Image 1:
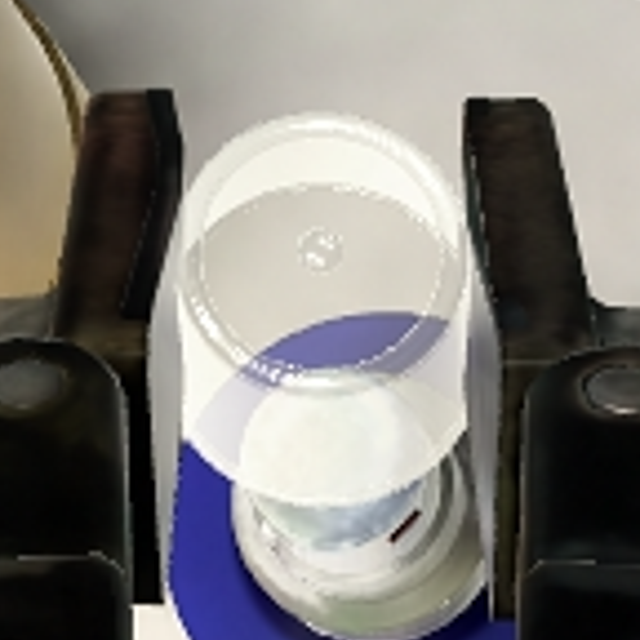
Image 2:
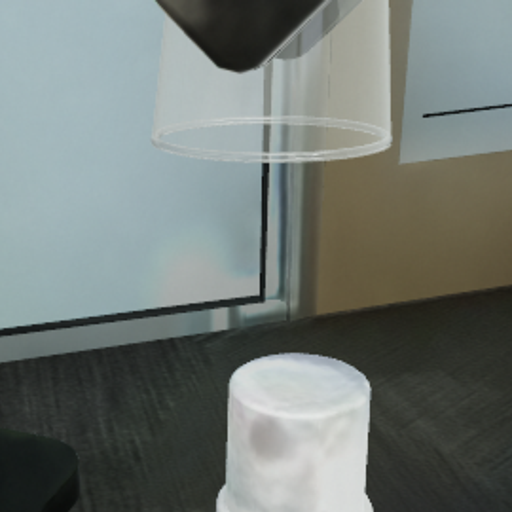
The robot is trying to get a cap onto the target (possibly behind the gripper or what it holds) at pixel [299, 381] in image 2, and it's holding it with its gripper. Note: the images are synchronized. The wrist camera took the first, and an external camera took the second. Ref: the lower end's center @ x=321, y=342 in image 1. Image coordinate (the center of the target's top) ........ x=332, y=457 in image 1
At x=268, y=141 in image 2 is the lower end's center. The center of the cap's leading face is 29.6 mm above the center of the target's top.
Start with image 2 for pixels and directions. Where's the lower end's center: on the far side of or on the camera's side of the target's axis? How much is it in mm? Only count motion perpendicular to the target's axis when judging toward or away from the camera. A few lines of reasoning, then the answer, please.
Lower end at x=268, y=141, target at x=299, y=381
Gap along the axis ≈ 29.6 mm
Pushed straight on, it lands at x=262, y=370
Its miss has a component of 10.5 px away from the camera
Scale that way ≈ 3.53 px/mm
Offset = 10.5 / 3.53 = 3.0 mm
So: 3.0 mm to the far side

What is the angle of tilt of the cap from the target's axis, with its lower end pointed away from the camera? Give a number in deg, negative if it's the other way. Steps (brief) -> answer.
If it were straight, the cap would be seen about 75° from end-on
It's seen about 81° from end-on
Its tail end leans 81 - 75 = 6° away from the camera, so its lower end points towards the camera
So: -6

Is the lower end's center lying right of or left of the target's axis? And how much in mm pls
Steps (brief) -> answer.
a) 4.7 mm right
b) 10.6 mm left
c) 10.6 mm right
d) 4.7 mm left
Lower end at x=268, y=141, target at x=299, y=381
Gap along the axis ≈ 29.6 mm
Pushed straight on, it lands at x=262, y=370
Its miss has a component of 37.9 px left
Scale that way ≈ 8.07 px/mm
Offset = 37.9 / 8.07 = 4.7 mm
So: d

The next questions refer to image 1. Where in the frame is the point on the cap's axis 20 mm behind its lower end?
x=321, y=289

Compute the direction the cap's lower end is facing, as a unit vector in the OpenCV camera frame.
[0.08, 0.29, 0.96]

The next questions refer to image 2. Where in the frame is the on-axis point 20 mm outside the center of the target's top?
x=306, y=229

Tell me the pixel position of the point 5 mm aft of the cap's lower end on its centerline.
x=270, y=97

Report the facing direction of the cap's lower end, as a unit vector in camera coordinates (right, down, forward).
[0.03, 0.92, 0.38]

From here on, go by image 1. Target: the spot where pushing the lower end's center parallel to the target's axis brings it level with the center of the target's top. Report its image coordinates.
x=355, y=403

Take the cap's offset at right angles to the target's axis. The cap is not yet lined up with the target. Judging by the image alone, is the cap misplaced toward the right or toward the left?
Toward the right
